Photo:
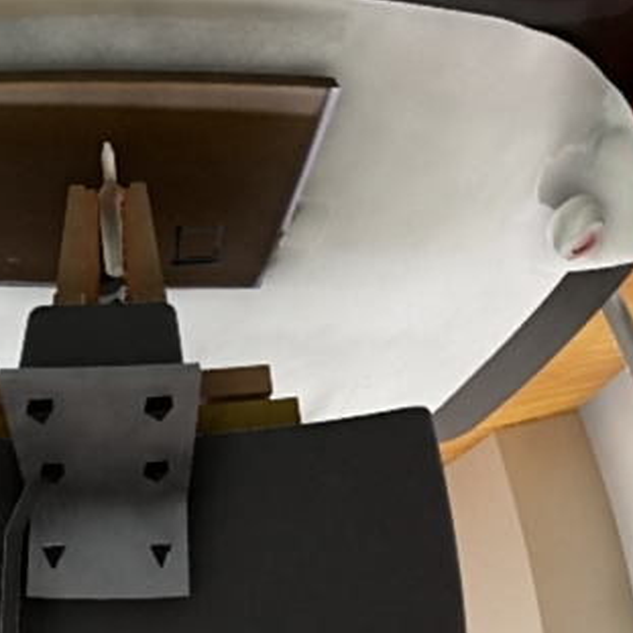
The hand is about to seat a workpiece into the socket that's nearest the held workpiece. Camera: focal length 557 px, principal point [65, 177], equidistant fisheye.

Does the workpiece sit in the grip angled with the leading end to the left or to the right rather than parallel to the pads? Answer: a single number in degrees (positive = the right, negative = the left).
1
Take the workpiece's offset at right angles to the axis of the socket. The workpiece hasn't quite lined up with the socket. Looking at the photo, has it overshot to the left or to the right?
It has overshot to the right.
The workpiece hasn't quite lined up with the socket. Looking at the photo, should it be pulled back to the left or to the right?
It should be pulled back to the left.
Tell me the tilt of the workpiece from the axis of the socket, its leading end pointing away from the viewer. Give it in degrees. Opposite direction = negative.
5
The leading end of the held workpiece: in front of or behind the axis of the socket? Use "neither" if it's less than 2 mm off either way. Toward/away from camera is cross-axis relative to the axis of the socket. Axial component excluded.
in front
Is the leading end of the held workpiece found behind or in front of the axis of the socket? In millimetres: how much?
in front, 6.2 mm
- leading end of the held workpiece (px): [118, 271]
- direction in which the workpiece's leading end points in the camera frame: [0.12, 0.69, 0.71]
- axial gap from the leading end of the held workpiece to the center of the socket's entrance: 11.2 mm
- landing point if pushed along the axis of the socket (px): [119, 291]
